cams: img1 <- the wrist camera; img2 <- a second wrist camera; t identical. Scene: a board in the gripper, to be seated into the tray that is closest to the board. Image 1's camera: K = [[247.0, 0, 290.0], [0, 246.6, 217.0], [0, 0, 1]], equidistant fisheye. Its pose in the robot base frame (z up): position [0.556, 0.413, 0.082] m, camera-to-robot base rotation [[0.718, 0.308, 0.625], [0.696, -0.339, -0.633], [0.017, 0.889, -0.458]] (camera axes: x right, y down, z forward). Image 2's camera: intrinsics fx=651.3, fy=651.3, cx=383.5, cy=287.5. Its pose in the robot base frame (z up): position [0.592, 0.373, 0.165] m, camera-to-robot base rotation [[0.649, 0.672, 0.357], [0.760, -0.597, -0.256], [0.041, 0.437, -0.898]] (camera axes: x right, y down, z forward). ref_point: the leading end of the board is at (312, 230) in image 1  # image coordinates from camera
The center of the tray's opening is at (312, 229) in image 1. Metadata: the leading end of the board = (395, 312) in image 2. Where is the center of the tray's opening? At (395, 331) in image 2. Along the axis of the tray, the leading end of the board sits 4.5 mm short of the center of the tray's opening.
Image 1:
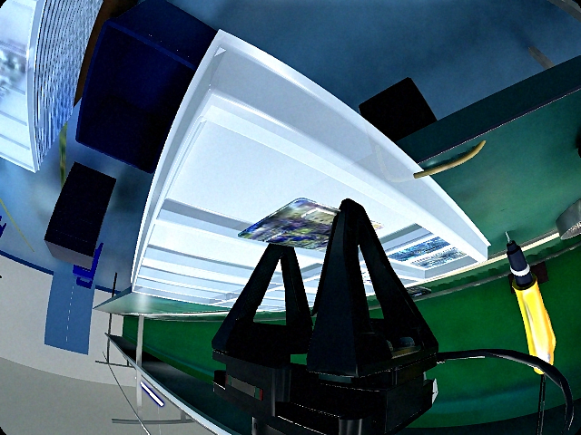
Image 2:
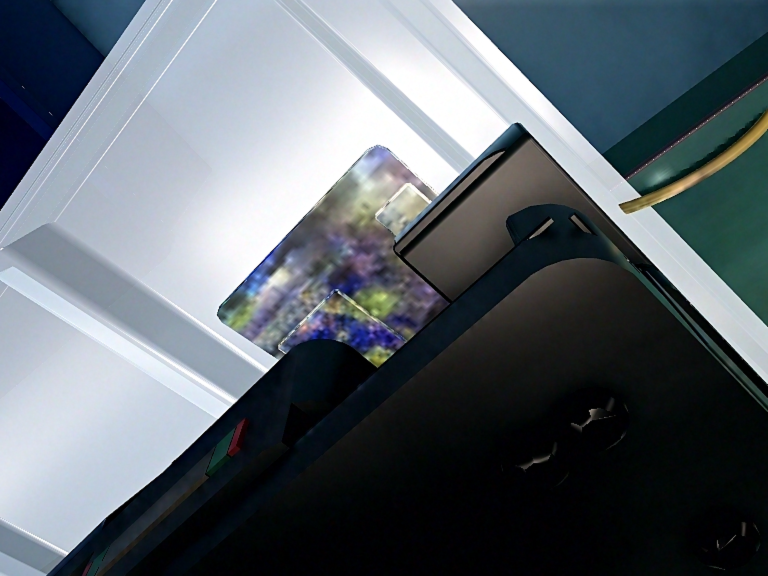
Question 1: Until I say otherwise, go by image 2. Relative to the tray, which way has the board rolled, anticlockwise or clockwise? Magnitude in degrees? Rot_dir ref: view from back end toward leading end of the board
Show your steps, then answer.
Across its leading end, its midline runs from (317, 383) to (482, 232)
Matched to the tray, that would run from (319, 384) to (481, 231)
So it's rolled about 1° clockwise
=> Clockwise, 1 deg
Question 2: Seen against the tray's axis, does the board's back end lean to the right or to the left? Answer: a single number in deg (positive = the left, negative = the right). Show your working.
Leading end at (395, 312)
10 mm back along its center line: (398, 336)
If it were straight, that would be at (397, 333)
The difference has a component of 0.4 px to the right
At about 4.34 px/mm, that's 0.4 / 4.34 = 0.1 mm
Its back end leans asin(0.1 / 10) = 1° that way, so its leading end points to the left
=> -1
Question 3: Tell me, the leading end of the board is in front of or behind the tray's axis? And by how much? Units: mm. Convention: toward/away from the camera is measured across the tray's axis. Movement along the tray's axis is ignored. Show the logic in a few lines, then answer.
Image 2: leading end at (395, 312), tray at (395, 331)
Image 1: leading end at (312, 230), tray at (312, 229)
Let g be the gap along the axis, d the offset away from image 2's camera, and s the offset to the right in image 2
s ≈ 0.4 mm
In image 2 it looks -4.5 mm out along the axis: 0.5 g + 0.87 d = -4.5
In image 1 it looks 0.9 mm out along the axis: 0.91 g + 0.41 d - 0.04 s = 0.9
Solving: g = 4.5 mm, d = -7.8 mm
=> In front, 7.8 mm
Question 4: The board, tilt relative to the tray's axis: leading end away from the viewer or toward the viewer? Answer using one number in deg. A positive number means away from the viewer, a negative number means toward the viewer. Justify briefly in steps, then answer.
Leading end at (395, 312)
10 mm back along its center line: (398, 336)
If it were straight, that would be at (397, 333)
The difference has a component of 3.4 px away from the viewer
At about 3.76 px/mm, that's 3.4 / 3.76 = 0.9 mm
Its back end leans asin(0.9 / 10) = 5° that way, so its leading end points toward the viewer
=> -5
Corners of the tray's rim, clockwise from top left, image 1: (200, 117), (434, 234), (349, 266), (155, 219)
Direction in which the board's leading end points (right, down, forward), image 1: [-0.04, -0.92, 0.38]
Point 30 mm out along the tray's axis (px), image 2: (403, 401)
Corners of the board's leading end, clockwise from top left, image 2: (377, 138), (571, 312), (408, 443), (211, 313)
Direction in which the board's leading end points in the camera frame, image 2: [-0.06, -0.51, 0.86]
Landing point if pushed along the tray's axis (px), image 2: (394, 304)
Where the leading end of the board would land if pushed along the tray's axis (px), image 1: (311, 223)
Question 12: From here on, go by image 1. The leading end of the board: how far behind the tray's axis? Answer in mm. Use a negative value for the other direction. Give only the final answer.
-7.8
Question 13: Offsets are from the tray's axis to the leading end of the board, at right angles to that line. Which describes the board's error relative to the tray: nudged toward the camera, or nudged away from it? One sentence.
It's nudged toward the camera.
